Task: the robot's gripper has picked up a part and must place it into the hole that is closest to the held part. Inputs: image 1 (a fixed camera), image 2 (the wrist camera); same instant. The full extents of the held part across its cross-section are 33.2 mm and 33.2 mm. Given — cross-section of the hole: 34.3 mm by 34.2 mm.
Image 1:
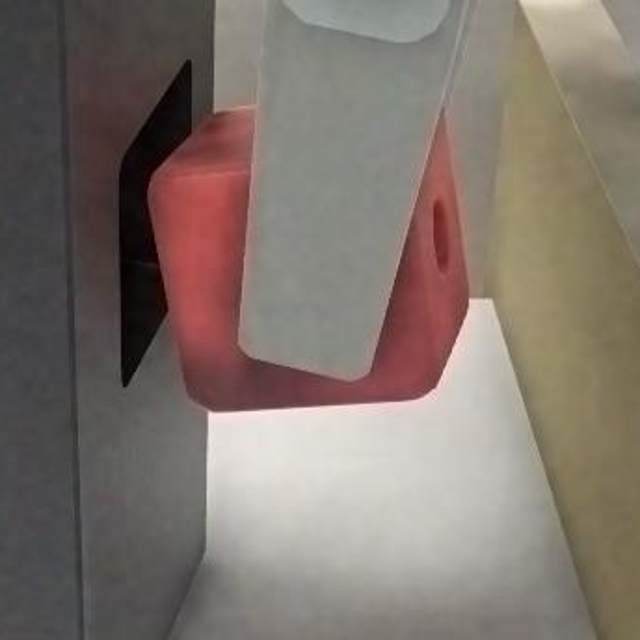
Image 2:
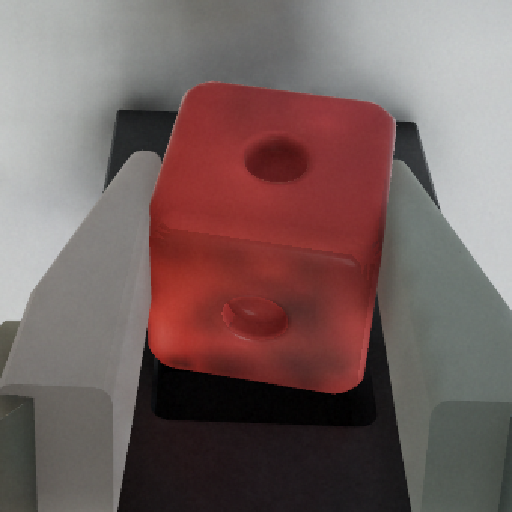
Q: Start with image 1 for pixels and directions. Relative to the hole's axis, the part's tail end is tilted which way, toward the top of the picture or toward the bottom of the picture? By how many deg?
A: 13° up
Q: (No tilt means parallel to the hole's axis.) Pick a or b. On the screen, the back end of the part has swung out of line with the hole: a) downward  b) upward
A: b
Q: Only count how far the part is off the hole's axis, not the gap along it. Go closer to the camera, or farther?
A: Closer.
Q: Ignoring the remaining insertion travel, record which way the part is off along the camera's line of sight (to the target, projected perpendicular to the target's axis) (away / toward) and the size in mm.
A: Away, 2 mm
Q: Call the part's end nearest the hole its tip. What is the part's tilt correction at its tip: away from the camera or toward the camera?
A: The tip needs 6° toward the camera.
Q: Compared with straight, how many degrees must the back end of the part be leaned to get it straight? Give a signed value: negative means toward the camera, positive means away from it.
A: +6°
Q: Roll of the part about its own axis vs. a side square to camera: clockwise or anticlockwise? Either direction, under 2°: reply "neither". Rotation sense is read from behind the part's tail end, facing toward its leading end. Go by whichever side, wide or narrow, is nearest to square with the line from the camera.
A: anticlockwise
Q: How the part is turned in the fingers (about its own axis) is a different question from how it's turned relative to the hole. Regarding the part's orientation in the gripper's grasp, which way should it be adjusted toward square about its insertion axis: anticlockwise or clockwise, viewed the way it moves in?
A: Anticlockwise
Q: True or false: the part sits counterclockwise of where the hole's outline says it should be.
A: False.
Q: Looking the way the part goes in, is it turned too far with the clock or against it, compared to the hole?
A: With it
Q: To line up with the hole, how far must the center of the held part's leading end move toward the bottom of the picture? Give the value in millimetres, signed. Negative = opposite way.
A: -4
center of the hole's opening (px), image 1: (157, 222)
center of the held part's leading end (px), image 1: (195, 259)
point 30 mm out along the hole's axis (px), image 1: (379, 252)
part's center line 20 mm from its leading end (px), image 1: (341, 246)
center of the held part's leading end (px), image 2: (268, 304)
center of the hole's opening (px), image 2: (261, 348)
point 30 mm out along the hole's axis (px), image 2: (273, 190)
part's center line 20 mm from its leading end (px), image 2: (273, 219)
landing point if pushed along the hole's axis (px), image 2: (265, 331)
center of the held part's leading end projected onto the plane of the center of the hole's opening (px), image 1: (155, 254)
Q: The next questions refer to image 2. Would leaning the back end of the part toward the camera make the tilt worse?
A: Yes
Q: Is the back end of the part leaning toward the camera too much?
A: Yes
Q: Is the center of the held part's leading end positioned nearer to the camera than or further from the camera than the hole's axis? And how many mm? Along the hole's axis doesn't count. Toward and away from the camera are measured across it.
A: 5 mm further
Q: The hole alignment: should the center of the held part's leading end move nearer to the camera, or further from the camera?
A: nearer
